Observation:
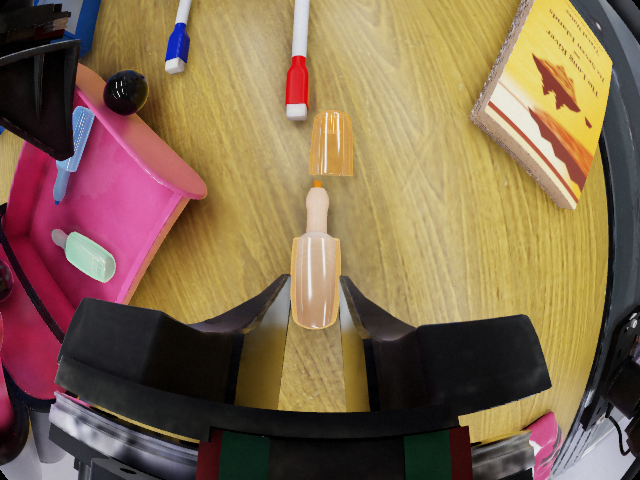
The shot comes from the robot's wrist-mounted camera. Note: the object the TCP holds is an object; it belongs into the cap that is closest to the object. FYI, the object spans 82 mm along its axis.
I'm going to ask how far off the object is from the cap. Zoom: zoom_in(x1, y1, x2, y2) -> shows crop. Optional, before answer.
zoom_in(260, 150, 360, 250)
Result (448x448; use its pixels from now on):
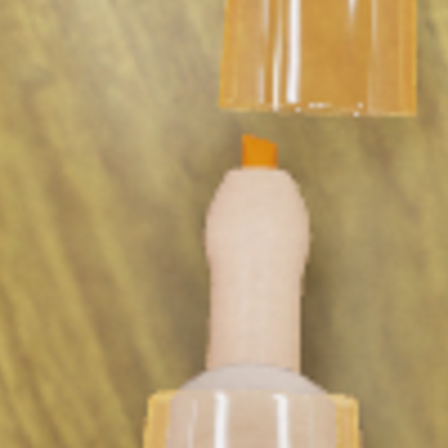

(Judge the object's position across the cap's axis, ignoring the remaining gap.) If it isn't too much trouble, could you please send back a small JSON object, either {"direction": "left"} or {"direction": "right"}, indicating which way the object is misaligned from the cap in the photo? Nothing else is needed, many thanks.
{"direction": "left"}

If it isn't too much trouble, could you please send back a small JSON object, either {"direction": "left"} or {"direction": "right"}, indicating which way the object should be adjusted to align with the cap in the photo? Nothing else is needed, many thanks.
{"direction": "right"}

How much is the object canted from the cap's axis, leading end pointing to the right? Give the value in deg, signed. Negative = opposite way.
-1

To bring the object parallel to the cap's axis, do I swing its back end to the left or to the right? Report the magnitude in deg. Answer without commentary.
left, 1°

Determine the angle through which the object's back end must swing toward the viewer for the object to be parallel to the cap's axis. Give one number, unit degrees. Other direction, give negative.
-17
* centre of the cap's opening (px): x=316, y=111
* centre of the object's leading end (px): x=259, y=135
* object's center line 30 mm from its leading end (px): x=254, y=370
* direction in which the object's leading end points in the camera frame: [0.02, -0.99, 0.11]
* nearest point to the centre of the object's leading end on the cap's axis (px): x=315, y=137
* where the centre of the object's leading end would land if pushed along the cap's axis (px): x=260, y=108
